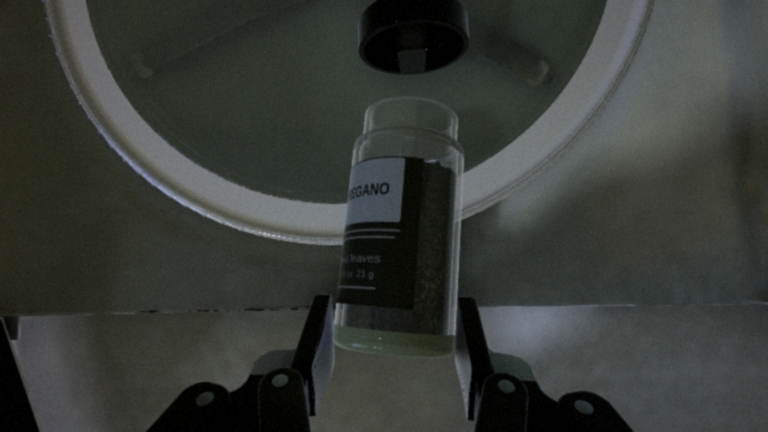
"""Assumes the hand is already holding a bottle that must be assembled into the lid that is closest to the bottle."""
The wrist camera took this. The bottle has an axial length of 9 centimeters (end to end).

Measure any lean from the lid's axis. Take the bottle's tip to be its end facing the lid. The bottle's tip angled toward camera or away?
away
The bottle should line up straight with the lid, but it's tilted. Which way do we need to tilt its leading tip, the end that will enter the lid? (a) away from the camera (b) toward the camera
b
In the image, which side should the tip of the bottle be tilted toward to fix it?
Left
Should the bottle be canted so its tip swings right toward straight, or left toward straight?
Left
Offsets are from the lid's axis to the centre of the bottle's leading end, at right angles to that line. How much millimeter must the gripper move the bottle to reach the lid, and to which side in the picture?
2.3 mm to the right
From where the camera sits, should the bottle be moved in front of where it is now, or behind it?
in front
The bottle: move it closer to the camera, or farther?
Closer
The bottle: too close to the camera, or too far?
Too far
